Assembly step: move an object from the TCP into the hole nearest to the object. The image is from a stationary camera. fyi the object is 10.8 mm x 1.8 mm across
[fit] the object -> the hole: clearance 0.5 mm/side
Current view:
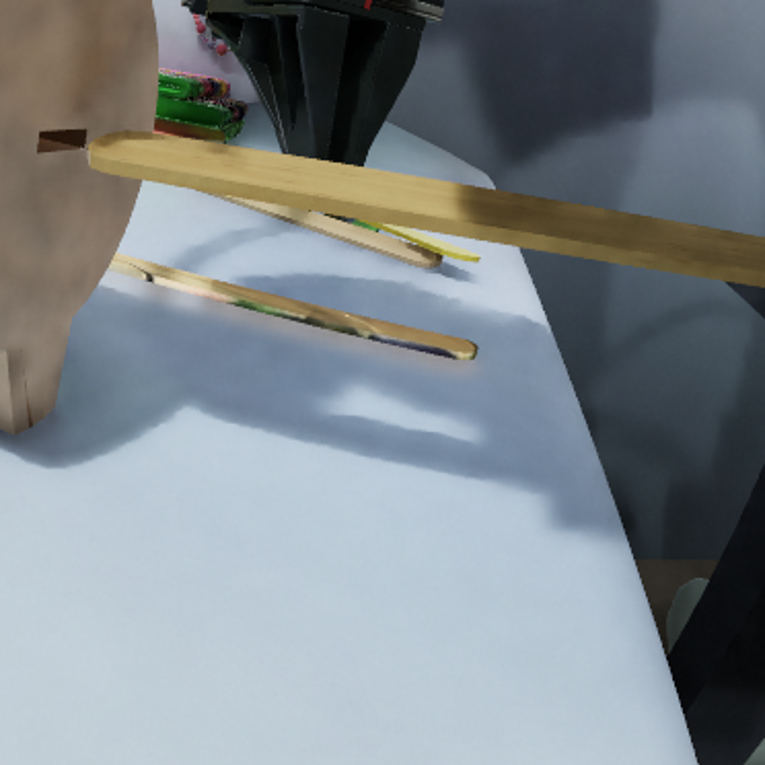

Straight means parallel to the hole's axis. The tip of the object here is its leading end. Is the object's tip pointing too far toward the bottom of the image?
Yes
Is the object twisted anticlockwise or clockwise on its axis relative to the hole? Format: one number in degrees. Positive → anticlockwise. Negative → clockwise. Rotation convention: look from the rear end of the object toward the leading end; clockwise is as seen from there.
+15
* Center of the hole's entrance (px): [63, 140]
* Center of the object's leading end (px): [94, 145]
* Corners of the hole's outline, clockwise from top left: [39, 131], [87, 128], [84, 148], [36, 153]
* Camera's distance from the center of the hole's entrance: 9.2 cm
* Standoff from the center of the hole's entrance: 5.1 mm
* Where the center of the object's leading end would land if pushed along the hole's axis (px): [61, 138]
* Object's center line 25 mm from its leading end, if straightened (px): [284, 188]
